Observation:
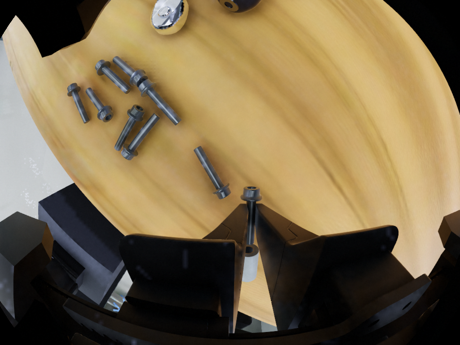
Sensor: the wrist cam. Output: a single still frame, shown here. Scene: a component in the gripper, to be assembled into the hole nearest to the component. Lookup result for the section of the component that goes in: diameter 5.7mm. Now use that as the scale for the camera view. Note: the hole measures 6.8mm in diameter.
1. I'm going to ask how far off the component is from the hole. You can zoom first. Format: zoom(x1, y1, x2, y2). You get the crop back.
zoom(190, 170, 290, 270)
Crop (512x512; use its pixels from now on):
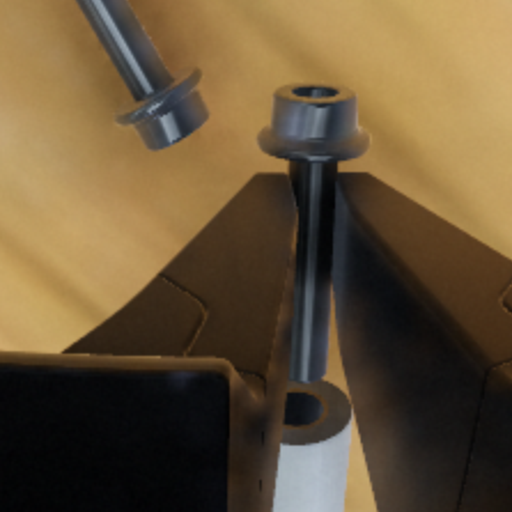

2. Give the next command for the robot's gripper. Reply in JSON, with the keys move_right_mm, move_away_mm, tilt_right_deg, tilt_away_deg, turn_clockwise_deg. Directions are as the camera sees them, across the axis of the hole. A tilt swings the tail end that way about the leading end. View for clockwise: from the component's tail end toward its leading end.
{"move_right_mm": -0.7, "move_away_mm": -1.5, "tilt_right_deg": 0, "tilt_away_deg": -7, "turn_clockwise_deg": 0}

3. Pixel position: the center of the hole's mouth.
(296, 408)

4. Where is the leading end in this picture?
(303, 372)

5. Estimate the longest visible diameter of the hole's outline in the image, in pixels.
55 px

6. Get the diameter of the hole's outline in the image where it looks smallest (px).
34 px

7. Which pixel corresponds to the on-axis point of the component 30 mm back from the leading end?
(313, 146)

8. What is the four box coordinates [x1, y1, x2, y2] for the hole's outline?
[268, 391, 323, 426]

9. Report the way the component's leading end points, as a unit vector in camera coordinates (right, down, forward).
[0.00, 0.99, 0.17]

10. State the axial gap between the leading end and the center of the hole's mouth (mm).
5 mm

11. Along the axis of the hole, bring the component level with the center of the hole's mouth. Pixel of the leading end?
(302, 401)

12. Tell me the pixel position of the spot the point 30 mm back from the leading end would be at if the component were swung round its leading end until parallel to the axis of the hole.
(312, 157)
